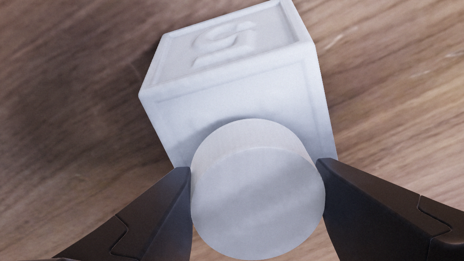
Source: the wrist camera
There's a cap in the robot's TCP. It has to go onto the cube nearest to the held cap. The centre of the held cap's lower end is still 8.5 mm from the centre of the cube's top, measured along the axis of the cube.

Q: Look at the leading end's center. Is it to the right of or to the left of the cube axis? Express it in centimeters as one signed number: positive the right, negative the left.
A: 0.0
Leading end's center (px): x=250, y=173
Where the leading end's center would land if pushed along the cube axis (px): x=248, y=156
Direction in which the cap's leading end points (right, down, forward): [-0.09, -0.40, 0.91]
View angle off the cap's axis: 31°
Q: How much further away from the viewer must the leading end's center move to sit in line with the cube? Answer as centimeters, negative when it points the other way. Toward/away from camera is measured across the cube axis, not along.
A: -0.6
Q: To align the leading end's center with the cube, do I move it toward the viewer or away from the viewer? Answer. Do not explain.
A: Toward
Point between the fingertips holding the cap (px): x=246, y=180
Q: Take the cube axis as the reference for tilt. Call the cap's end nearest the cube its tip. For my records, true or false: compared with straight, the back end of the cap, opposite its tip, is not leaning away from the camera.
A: True
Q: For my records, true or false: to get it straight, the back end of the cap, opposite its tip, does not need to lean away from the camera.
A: False
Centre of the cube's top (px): x=247, y=142
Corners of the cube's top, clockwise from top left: x=134, y=93, x=315, y=40, x=343, y=183, x=197, y=217
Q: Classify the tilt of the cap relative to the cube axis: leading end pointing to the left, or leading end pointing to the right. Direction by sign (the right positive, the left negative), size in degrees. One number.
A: -6
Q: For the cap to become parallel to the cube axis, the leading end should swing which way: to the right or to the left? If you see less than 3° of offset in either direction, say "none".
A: Right
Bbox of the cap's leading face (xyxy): [189, 118, 308, 222]
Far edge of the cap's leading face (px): x=254, y=222
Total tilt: 11°
